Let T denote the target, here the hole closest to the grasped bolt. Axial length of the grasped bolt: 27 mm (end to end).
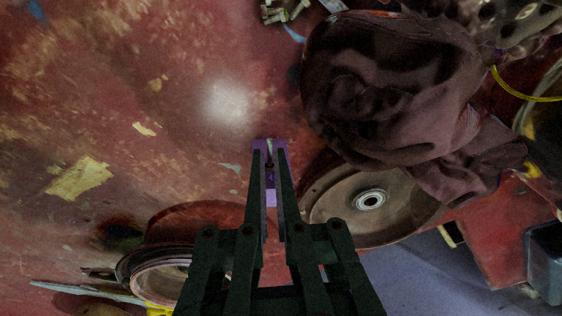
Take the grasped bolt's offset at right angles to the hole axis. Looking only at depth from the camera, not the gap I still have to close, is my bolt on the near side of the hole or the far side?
It's on the near side.
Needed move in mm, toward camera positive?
-5.9 mm
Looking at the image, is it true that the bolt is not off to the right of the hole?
Yes
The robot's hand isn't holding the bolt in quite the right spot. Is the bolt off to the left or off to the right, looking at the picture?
It's off to the left.
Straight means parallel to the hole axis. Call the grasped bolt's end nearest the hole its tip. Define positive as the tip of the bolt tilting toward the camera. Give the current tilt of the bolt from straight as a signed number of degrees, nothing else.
7.0
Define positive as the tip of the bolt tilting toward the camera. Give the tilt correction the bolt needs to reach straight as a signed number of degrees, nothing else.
-7.0
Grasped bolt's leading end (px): [269, 168]
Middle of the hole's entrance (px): [275, 177]
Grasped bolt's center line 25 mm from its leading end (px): [268, 141]
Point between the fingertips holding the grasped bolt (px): [269, 162]
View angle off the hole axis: 45.5 degrees
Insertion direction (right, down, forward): [-0.01, 0.76, 0.64]
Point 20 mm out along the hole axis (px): [275, 159]
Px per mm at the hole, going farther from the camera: 0.8
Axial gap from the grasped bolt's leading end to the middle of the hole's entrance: 0.0151 m
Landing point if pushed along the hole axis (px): [269, 182]
